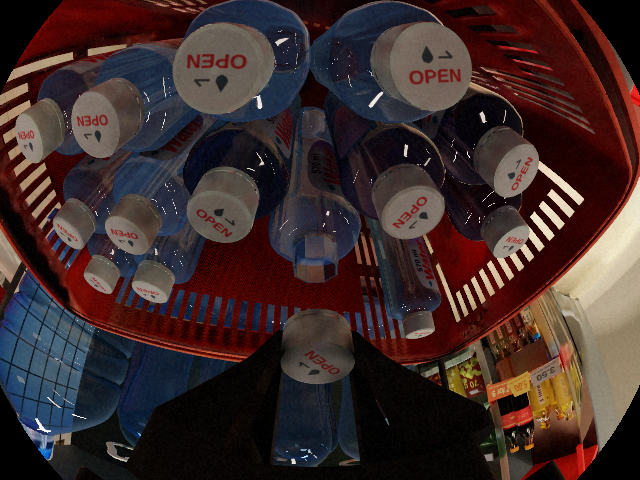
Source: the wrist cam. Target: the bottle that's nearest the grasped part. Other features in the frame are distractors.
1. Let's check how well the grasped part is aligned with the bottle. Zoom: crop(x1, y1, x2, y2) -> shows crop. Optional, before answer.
crop(210, 220, 410, 420)
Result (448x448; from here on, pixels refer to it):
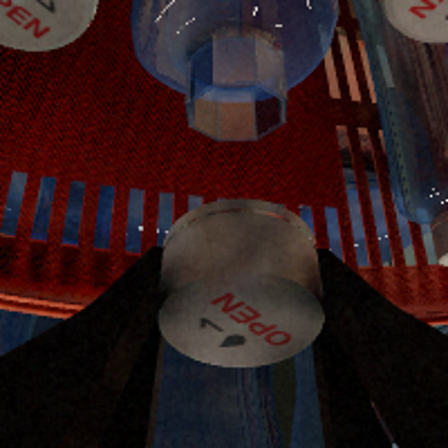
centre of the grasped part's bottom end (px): (239, 254)
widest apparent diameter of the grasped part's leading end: 152 px
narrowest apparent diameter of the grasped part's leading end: 104 px
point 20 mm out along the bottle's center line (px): (239, 184)
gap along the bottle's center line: 37.4 mm

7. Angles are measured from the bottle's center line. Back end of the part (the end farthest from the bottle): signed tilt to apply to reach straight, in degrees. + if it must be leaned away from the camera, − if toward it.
22°

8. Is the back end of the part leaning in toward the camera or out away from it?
toward

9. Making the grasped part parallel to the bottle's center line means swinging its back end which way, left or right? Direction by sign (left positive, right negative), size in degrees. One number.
-1
